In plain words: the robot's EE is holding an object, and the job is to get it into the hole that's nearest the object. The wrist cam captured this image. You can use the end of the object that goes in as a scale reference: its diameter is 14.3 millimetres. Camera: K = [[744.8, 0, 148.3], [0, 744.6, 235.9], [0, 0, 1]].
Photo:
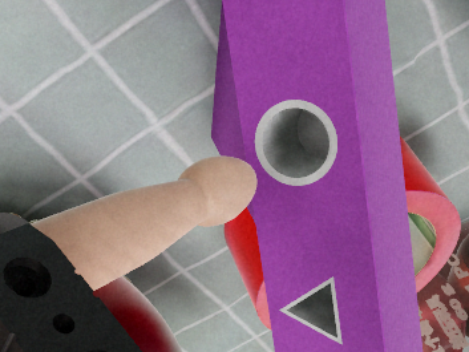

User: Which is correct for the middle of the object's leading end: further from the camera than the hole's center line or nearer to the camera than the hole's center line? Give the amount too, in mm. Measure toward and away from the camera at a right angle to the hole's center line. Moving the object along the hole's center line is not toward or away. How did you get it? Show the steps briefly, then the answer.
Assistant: Leading end at (246, 176), hole at (295, 143)
Gap along the axis ≈ 33.7 mm
Pushed straight in, it lands at (298, 151)
Its miss has a component of 0.1 px nearer to the camera
Scale that way ≈ 3.7 px/mm
Offset = 0.1 / 3.7 = 0.0 mm
Answer: 0.0 mm
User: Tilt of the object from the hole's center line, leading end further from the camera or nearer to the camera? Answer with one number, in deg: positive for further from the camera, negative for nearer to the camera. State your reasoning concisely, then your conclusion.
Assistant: Leading end at (246, 176)
30 mm back along its center line: (153, 217)
If it were straight, that would be at (181, 207)
The difference has a component of 32.2 px further from the camera
At about 4.42 px/mm, that's 32.2 / 4.42 = 7.3 mm
Its back end leans asin(7.3 / 30) = 14° that way, so its leading end points nearer to the camera
Answer: -14
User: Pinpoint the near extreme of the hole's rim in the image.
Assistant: (326, 128)
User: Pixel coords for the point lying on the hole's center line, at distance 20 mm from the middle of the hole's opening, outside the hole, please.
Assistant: (265, 156)
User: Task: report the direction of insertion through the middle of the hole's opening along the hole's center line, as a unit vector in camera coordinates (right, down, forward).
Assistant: [0.51, -0.26, 0.82]
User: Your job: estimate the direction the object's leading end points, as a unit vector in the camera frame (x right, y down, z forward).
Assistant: [0.68, -0.32, 0.66]
